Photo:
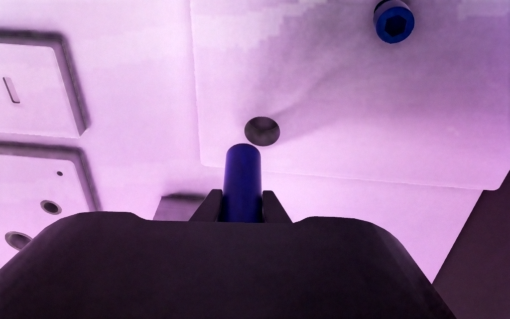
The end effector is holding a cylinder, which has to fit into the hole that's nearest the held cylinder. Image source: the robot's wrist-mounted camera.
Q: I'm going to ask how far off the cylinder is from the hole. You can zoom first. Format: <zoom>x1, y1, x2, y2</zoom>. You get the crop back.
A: <zoom>140, 70, 320, 250</zoom>
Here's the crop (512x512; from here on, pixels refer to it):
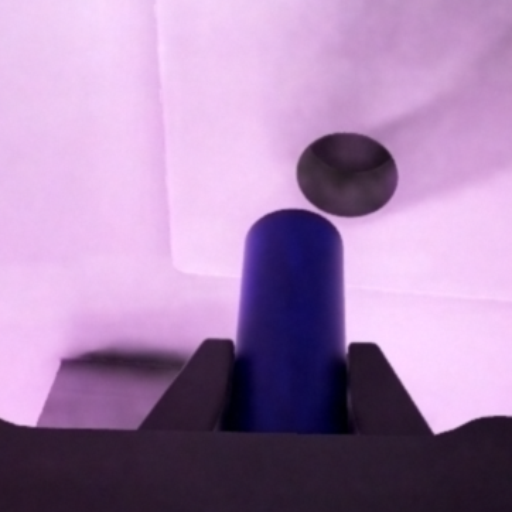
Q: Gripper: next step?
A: Swing the cylinder's rear end 4.8 deg left, pivoting on its leading end. Move the cylinder 7 mm right and 7 mm toward the camera. Then slide it straight in.
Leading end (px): (293,246)
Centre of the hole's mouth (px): (347,176)
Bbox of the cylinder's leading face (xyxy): [244, 206, 343, 284]
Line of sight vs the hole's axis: 34.4 deg
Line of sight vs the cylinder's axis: 37.9 deg
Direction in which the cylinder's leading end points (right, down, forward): [0.01, -0.62, 0.79]
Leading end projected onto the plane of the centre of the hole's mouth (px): (301,204)
